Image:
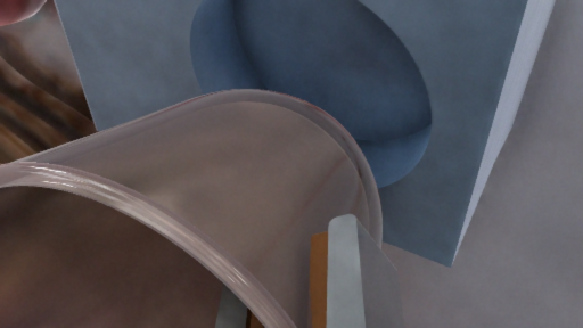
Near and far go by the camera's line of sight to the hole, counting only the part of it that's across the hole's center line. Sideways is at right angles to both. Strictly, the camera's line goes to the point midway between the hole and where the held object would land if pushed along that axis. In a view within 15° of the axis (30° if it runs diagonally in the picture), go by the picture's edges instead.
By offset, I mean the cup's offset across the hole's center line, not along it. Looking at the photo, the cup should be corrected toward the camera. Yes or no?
Yes

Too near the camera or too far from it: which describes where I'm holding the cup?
Too far from it.

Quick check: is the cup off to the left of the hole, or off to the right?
It's off to the right.

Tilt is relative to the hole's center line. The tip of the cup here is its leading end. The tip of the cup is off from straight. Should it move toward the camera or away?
toward

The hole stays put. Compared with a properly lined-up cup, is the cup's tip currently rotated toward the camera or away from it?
The tip is rotated 13.8° away from the camera.
